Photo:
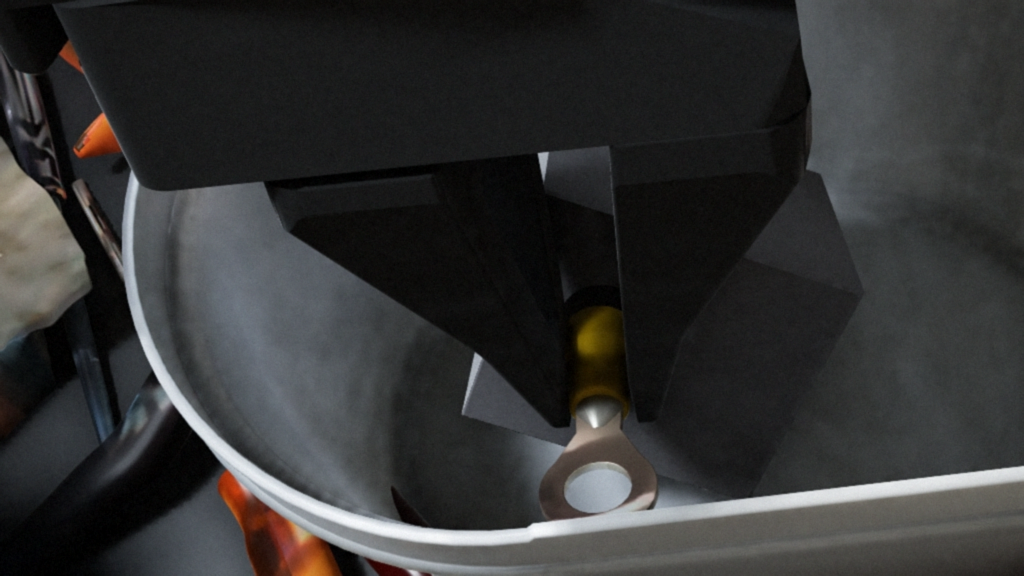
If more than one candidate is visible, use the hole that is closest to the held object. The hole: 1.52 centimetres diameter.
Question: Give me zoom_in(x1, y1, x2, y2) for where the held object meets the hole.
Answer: zoom_in(380, 216, 740, 576)
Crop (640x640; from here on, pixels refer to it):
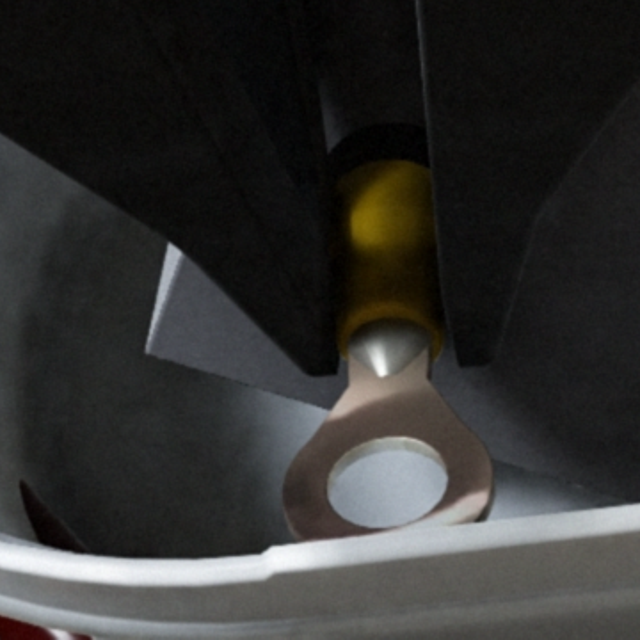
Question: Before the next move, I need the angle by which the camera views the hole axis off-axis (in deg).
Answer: 31°
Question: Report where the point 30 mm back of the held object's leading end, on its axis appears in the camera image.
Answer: (388, 433)
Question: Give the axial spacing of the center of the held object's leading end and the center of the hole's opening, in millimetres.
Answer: 7.8 mm
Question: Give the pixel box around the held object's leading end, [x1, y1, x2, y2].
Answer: [327, 157, 456, 258]
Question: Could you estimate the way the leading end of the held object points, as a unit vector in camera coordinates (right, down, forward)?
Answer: [0.07, -0.59, 0.81]
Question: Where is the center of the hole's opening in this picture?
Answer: (394, 188)
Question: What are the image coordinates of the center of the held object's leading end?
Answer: (391, 208)
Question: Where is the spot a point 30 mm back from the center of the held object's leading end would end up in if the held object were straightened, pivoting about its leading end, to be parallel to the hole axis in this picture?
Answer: (384, 402)
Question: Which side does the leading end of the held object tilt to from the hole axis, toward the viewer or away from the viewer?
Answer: Toward
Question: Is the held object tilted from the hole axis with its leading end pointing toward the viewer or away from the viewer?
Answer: Toward
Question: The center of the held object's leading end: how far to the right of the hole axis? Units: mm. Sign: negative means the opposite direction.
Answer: -0.2
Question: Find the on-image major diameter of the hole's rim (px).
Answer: 153 px
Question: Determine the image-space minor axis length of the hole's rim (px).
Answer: 130 px
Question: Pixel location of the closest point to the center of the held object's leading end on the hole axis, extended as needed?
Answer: (393, 231)
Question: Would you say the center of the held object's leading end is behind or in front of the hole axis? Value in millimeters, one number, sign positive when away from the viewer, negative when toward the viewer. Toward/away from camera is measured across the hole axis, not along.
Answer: -2.6
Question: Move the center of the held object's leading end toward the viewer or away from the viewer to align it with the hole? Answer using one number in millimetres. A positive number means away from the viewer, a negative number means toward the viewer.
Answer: 2.6
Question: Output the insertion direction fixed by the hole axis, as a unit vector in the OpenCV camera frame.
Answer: [0.09, -0.50, 0.86]
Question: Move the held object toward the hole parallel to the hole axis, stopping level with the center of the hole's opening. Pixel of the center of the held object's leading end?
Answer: (393, 166)
